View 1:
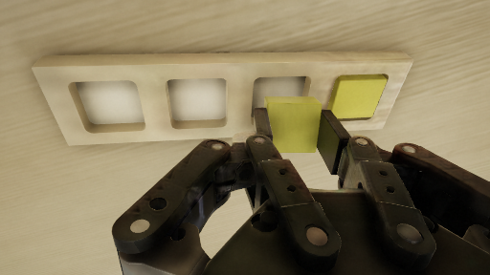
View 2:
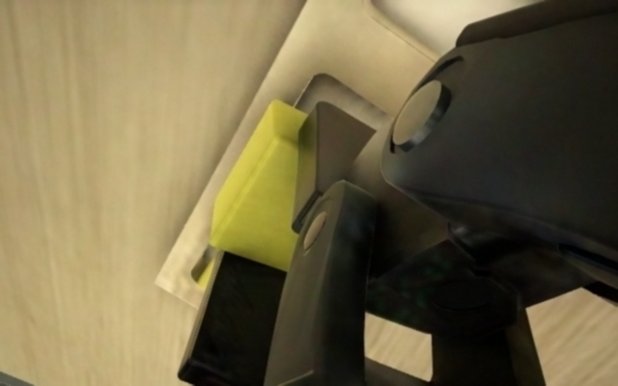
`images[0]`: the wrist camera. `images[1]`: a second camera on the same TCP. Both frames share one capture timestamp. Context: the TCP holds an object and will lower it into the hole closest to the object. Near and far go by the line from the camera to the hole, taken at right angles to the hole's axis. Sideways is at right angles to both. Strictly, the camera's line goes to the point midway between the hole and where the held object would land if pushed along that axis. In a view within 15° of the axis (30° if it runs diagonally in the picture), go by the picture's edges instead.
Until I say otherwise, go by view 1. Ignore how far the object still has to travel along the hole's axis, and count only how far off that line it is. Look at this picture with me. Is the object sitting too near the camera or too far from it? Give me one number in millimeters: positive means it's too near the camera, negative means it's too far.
-8.4 mm
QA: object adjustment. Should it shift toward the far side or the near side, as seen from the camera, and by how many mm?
Near side, 8.4 mm
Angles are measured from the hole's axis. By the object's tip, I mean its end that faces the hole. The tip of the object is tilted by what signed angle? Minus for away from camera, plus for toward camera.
-19°
